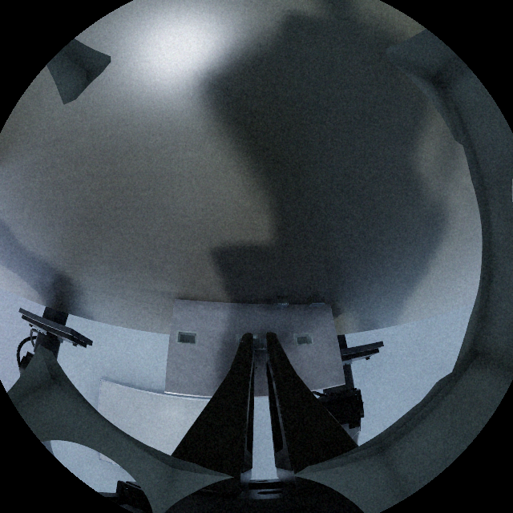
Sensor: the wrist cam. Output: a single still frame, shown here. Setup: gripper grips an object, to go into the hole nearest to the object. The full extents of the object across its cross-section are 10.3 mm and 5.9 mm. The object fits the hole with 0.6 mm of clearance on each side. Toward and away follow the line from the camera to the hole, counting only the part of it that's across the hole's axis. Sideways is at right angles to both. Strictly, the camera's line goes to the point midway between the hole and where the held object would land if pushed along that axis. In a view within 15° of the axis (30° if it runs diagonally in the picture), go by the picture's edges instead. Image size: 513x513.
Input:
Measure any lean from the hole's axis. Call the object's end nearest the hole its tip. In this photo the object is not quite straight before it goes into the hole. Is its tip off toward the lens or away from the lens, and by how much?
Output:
Away from the lens, 16°
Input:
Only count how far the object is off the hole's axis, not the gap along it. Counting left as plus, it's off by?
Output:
-7.2 mm
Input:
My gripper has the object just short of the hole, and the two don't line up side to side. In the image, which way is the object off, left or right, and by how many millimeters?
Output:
Right, 7.2 mm
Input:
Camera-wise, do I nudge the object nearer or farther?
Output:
farther
